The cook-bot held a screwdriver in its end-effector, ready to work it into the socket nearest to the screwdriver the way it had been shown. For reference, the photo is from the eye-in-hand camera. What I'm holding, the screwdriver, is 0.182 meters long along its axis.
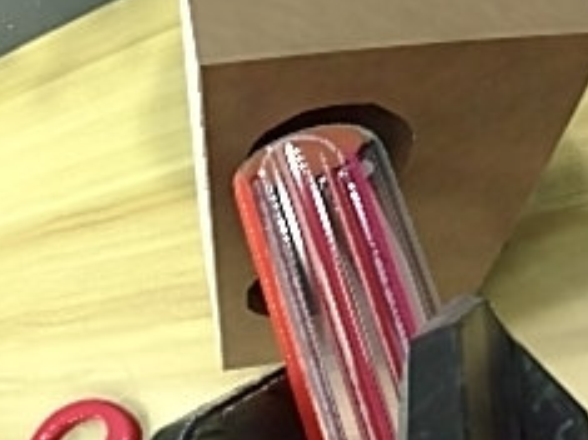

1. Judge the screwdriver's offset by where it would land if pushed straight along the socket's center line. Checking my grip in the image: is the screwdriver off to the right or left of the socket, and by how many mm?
Left, 3.7 mm

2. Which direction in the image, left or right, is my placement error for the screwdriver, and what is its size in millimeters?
Left, 3.7 mm

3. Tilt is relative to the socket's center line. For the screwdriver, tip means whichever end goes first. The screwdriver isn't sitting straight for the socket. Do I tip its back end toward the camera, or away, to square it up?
Toward

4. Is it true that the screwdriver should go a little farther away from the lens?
Yes

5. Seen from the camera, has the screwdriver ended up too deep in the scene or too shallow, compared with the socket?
Too shallow

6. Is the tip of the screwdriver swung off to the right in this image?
No.

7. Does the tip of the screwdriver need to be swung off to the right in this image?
Yes.

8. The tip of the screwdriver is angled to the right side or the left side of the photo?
It is angled to the left side.
